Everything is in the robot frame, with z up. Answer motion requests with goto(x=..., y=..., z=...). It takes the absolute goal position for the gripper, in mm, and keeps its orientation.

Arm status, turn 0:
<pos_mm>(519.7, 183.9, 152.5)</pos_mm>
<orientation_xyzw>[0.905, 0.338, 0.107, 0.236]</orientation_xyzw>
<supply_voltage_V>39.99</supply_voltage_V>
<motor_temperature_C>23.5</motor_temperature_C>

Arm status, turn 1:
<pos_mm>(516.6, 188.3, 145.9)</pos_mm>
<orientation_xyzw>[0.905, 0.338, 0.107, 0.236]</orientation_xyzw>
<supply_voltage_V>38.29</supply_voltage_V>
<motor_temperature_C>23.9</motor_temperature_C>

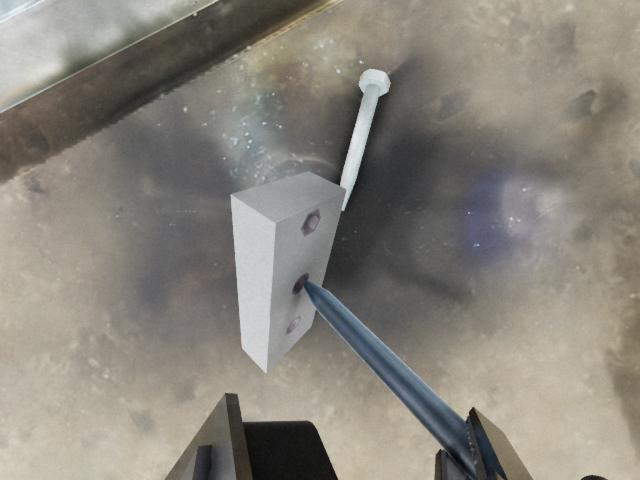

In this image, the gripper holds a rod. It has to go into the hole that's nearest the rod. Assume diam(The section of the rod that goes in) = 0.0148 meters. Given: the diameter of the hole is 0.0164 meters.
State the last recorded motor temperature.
23.9 C
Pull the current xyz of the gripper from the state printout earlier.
(516.6, 188.3, 145.9)
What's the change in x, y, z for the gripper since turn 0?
(-3.1, 4.4, -6.6)
